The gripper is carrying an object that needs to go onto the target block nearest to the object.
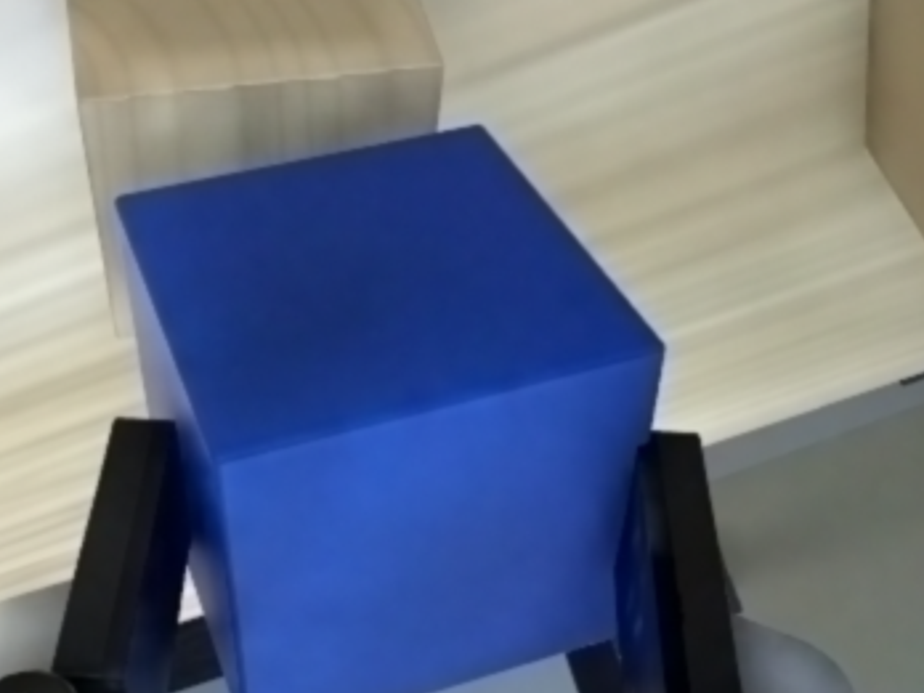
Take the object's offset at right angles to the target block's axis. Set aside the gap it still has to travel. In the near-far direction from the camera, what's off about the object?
It's too far from the camera.
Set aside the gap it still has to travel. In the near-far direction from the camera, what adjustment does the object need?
Move it nearer the camera.
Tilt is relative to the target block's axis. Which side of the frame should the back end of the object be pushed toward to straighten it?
Left
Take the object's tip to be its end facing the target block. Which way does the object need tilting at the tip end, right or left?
Right
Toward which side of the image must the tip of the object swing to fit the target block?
Right
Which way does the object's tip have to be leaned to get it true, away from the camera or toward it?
Toward
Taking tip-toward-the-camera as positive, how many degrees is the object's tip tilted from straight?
-11 degrees
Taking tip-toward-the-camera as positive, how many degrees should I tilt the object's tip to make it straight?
11 degrees
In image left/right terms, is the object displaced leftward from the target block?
No
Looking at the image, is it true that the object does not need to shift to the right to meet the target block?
Yes
